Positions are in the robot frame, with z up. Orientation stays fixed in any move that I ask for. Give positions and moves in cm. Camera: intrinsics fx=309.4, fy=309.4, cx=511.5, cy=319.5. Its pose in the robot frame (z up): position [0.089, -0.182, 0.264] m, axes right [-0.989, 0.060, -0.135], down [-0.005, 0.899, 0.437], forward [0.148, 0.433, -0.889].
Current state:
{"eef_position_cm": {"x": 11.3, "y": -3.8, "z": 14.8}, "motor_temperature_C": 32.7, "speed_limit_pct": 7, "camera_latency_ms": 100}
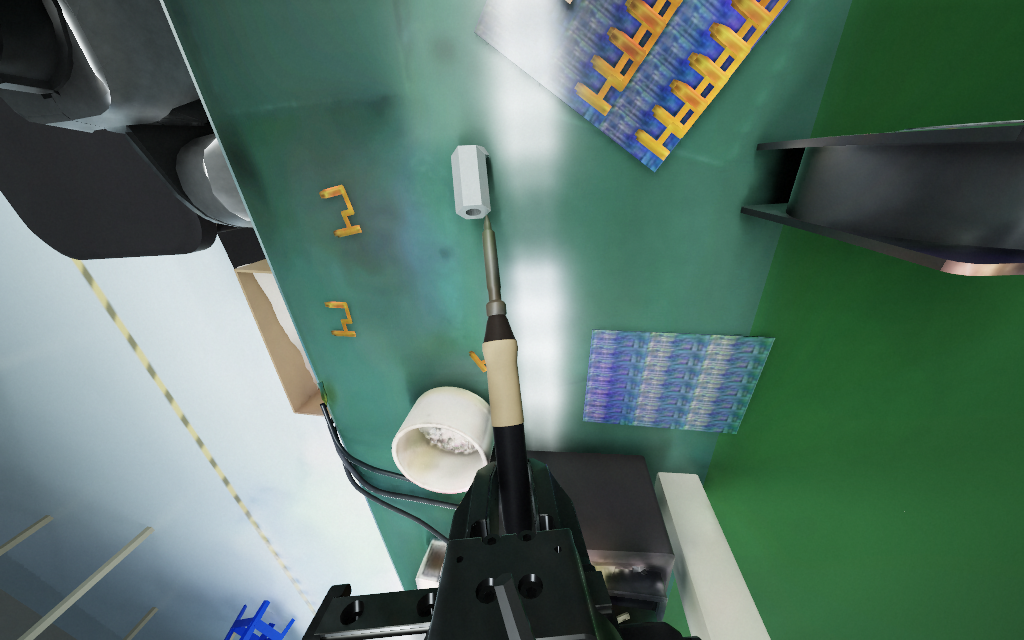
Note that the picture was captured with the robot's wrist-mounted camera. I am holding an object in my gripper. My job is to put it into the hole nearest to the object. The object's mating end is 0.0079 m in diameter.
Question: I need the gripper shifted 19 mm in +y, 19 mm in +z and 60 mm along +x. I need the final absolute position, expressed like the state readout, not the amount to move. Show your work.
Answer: Now at {"x": 11.3, "y": -3.8, "z": 14.8}
Move by {"x": 6.0, "y": 1.9, "z": 1.9}
x: 11.3 + 6.0 = 17.3
y: -3.8 + 1.9 = -1.9
z: 14.8 + 1.9 = 16.7
Answer: {"x": 17.3, "y": -1.9, "z": 16.7}

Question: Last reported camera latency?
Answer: 100 ms
